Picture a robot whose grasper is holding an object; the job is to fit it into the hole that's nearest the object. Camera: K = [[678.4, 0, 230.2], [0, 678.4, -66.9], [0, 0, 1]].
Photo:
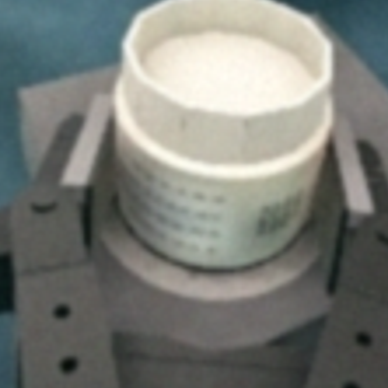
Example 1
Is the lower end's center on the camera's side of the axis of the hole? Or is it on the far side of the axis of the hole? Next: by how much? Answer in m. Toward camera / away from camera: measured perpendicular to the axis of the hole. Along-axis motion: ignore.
0.0056 m to the camera's side
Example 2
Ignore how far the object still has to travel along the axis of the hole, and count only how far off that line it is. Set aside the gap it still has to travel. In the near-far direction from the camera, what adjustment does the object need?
Move it farther from the camera.
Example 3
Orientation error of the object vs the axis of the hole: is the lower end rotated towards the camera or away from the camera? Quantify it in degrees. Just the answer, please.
6° towards
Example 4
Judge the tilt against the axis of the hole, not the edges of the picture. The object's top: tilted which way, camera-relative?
Away from the camera.
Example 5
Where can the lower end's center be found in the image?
x=214, y=187
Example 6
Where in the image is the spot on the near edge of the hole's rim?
x=201, y=272
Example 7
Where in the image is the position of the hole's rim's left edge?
x=114, y=163
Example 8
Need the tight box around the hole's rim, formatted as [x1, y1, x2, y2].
[111, 102, 314, 272]
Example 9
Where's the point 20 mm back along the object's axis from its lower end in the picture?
x=220, y=127
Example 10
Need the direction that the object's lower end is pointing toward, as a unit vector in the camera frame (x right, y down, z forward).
[-0.09, 0.90, 0.43]
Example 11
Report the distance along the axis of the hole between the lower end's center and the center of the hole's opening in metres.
0.0029 m
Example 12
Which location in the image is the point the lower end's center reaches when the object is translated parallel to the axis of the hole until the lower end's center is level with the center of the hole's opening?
x=213, y=195
